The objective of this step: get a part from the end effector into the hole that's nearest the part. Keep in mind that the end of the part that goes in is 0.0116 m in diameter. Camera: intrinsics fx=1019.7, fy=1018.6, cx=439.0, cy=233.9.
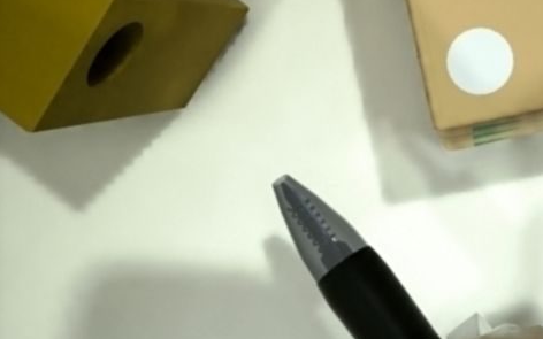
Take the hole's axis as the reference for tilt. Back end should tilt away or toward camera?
away

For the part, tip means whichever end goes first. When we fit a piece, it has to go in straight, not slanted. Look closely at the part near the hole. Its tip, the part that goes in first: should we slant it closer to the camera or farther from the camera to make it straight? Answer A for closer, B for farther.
A
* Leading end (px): (280, 180)
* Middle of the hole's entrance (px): (115, 55)
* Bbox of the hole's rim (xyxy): [86, 21, 143, 88]
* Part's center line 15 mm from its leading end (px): (333, 252)
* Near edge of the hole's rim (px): (102, 45)
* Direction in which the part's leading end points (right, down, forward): [-0.60, -0.79, 0.12]
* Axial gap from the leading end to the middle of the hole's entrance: 34.1 mm
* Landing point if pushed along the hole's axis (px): (116, 55)
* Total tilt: 16°
